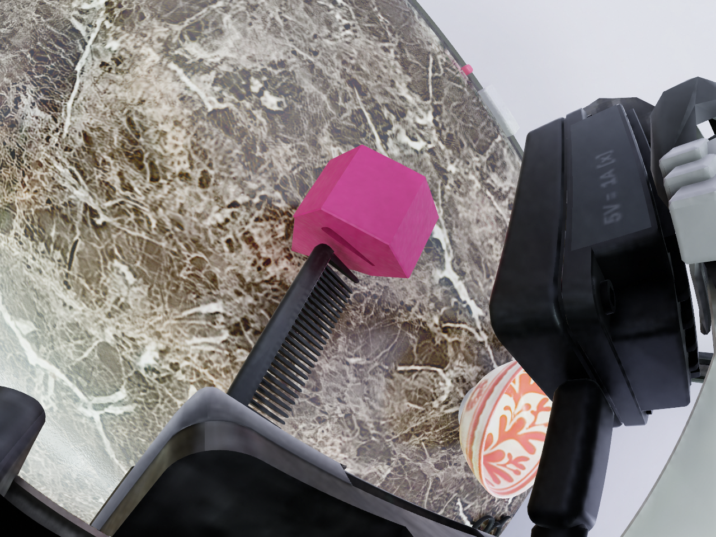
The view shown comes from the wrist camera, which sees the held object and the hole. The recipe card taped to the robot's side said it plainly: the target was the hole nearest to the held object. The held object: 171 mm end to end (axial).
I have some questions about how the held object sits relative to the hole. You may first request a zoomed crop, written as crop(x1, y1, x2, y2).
crop(160, 130, 480, 450)
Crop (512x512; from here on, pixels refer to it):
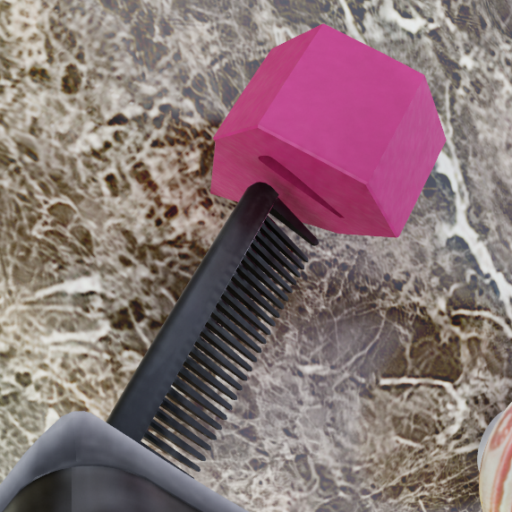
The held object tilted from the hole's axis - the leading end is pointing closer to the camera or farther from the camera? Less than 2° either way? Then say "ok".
farther
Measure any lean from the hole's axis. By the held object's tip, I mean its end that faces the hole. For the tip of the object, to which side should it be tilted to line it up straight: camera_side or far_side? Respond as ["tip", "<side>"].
["tip", "camera_side"]
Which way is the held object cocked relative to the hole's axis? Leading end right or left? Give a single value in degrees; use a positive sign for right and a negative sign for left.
-1
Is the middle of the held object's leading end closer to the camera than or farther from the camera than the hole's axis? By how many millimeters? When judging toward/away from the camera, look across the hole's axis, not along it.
farther, 4.3 mm
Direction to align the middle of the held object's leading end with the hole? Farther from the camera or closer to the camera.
closer
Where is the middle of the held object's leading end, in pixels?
(288,210)
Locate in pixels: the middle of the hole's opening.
(303,188)
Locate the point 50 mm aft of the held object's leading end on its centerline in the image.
(203,369)
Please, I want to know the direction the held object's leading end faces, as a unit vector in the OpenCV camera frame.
[0.35, -0.71, 0.62]
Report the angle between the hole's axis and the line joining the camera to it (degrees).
73°
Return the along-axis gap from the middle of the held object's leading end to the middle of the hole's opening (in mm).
6.3 mm
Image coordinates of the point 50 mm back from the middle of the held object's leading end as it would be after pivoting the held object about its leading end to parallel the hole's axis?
(194,378)
